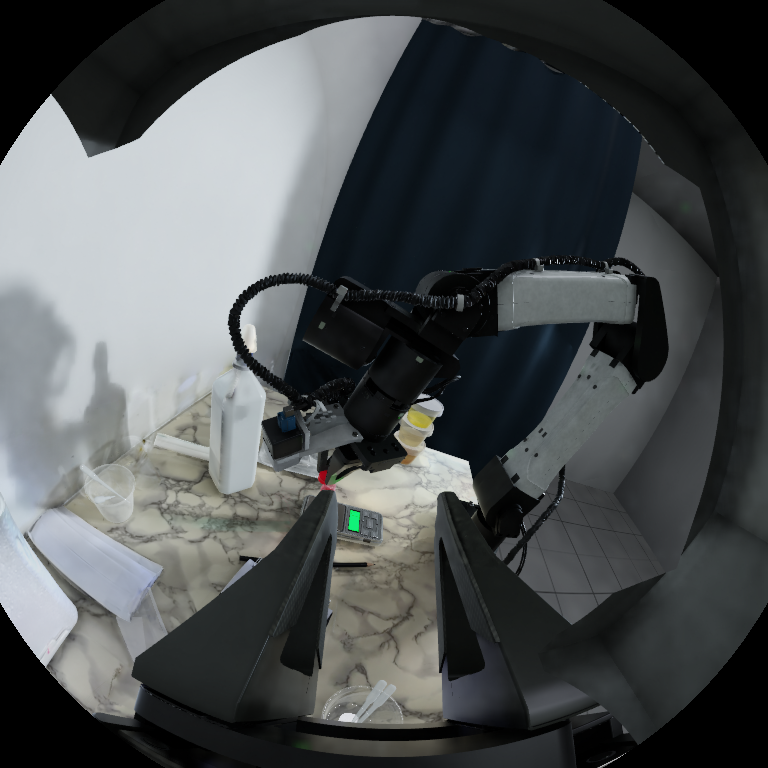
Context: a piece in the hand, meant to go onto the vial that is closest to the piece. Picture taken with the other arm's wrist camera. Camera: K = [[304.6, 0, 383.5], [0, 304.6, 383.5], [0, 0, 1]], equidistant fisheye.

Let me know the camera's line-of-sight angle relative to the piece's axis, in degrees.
40
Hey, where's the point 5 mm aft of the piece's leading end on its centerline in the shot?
[325, 477]
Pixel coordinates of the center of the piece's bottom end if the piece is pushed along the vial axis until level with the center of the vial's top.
[323, 481]
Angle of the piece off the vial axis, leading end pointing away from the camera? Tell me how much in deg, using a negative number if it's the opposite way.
9
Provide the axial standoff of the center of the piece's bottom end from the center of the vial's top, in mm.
4
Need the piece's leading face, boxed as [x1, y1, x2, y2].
[317, 474, 329, 484]
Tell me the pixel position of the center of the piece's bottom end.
[323, 479]
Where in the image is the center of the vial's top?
[329, 484]
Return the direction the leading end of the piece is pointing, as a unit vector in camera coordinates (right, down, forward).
[-0.46, 0.75, 0.48]
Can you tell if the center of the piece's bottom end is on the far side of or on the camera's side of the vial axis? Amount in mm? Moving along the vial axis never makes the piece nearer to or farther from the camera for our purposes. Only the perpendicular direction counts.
1 mm to the far side
